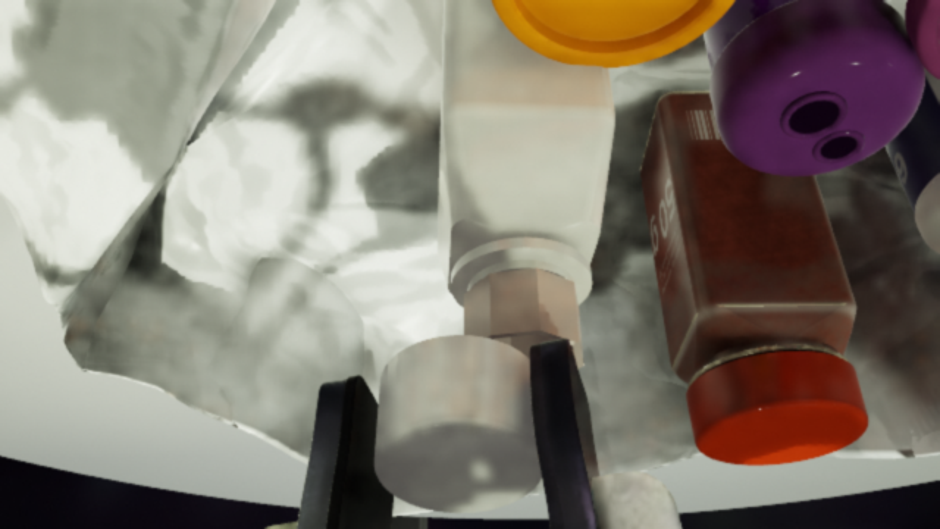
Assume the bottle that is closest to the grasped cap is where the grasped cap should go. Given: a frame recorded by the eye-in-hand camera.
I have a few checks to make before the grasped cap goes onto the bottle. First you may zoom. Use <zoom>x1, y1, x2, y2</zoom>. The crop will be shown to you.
<zoom>220, 99, 650, 529</zoom>
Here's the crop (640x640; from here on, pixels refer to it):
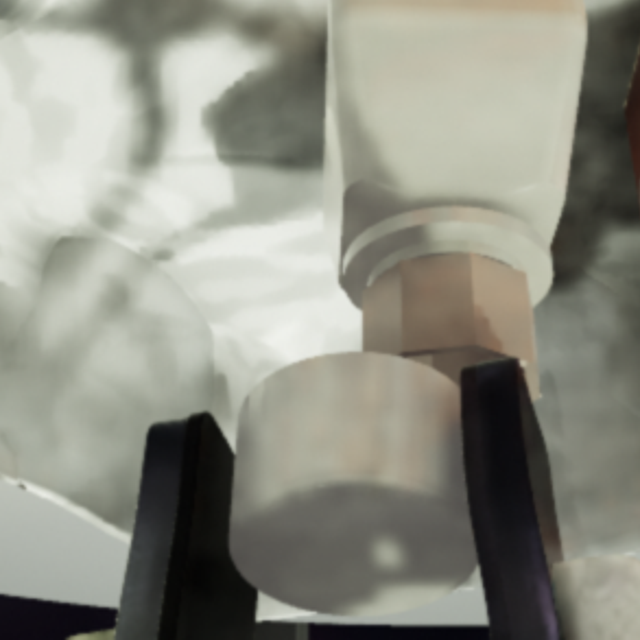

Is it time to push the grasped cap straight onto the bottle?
Not yet. Tilt the grasped cap's rear end 12.3° away from the camera, pivoting on its leading end. Shift the grasped cap 12.6 mm right and 8.0 mm away from the camera. Then guide it straight on.

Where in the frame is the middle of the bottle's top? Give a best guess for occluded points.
(452,390)

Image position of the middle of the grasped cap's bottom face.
(357,430)

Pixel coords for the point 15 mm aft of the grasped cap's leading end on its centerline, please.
(356,533)

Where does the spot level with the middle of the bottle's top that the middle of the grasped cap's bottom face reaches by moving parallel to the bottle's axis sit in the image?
(357,364)

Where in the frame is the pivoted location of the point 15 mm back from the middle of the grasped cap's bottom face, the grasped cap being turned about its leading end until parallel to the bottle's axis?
(356,545)

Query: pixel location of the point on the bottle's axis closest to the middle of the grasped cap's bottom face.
(455,454)
